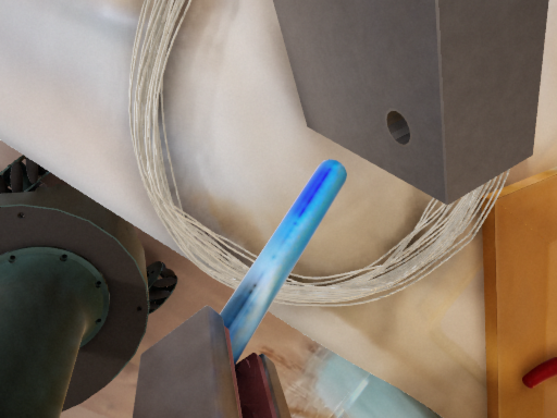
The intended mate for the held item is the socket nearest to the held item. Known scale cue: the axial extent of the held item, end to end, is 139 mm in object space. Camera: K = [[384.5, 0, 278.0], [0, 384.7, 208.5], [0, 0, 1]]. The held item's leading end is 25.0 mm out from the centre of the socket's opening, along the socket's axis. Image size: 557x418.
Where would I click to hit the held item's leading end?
(336, 166)
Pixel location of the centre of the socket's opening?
(398, 127)
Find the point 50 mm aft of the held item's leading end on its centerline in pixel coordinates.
(243, 312)
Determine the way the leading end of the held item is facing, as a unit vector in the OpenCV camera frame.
[0.50, -0.73, 0.47]
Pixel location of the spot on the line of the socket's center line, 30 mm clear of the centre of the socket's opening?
(316, 170)
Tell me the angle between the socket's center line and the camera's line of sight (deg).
58°
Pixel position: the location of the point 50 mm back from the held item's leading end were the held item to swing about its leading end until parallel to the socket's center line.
(180, 249)
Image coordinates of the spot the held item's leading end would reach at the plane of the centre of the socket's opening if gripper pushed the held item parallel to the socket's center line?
(404, 130)
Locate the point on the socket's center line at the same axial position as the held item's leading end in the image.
(330, 163)
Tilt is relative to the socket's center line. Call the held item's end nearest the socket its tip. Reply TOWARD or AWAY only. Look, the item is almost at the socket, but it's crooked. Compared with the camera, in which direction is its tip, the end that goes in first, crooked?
AWAY
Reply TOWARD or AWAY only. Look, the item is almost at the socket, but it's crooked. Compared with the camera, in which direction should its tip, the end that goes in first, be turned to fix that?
TOWARD
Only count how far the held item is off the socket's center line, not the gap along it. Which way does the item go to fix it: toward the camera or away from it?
Away from the camera, 2.5 mm.
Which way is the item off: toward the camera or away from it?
Toward the camera, 2.5 mm.
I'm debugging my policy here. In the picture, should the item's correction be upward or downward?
Upward
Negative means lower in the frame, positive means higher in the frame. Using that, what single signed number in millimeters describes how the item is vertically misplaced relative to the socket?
-1.8 mm
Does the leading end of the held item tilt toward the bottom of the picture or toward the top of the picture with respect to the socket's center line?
Up
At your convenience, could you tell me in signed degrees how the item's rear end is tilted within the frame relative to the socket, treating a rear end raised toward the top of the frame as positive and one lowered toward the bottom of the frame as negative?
-23°
